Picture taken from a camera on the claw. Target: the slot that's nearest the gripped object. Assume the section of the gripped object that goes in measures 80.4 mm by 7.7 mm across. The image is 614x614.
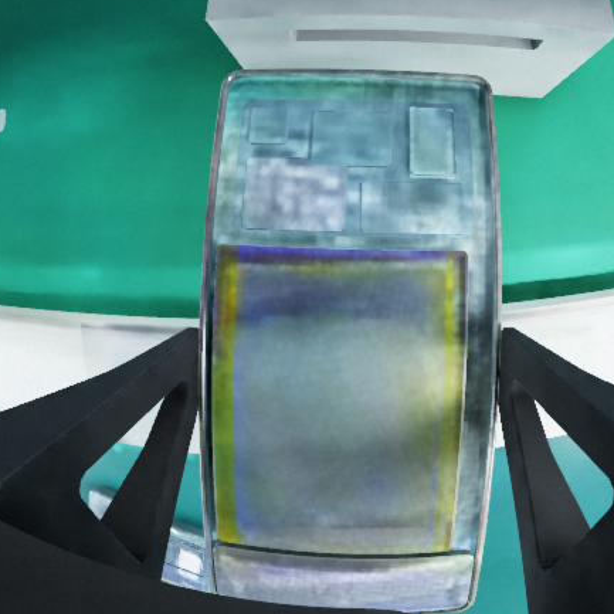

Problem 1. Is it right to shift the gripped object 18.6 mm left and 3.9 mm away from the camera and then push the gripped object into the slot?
Not yet. That move goes the wrong way. Tilt the gripped object's back end 8 deg away from the camera, pivoting on its leading end. Shift the gripped object 18.6 mm right and 3.9 mm away from the camera. Then push it straight in.
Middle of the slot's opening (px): [418, 36]
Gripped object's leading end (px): [357, 73]
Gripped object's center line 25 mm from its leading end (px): [355, 153]
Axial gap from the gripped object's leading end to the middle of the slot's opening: 14.6 mm
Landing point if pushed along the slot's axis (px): [358, 30]
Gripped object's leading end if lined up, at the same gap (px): [419, 79]
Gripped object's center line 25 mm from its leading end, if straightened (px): [355, 156]
